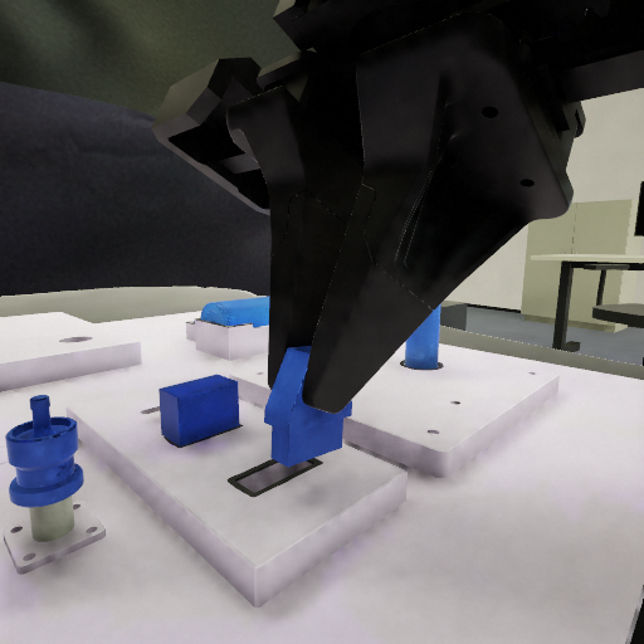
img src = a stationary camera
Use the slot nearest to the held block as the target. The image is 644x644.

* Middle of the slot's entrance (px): (276, 471)
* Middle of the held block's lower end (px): (307, 452)
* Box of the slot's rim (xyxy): [233, 452, 315, 493]
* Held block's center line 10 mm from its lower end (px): (309, 414)
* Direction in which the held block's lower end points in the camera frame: [-0.05, 0.99, 0.11]
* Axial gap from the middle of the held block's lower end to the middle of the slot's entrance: 7.6 mm
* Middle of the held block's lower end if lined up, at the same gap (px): (275, 444)
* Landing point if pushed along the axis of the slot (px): (307, 480)

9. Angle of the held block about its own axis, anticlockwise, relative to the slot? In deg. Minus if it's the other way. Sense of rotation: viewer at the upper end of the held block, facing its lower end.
-1

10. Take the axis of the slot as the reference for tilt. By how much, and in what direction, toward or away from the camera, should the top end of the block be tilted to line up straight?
4° toward the camera

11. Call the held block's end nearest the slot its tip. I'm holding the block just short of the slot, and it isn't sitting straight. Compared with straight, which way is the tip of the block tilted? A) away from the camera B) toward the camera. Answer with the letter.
B

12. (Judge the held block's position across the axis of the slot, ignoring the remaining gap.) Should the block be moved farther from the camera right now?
Yes

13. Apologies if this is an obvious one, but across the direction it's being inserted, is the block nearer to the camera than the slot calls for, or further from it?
nearer

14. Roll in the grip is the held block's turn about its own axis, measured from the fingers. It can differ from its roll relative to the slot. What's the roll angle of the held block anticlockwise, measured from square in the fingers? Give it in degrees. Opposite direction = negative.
0

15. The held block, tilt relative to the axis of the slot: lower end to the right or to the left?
Left

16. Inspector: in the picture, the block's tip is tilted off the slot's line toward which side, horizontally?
Left
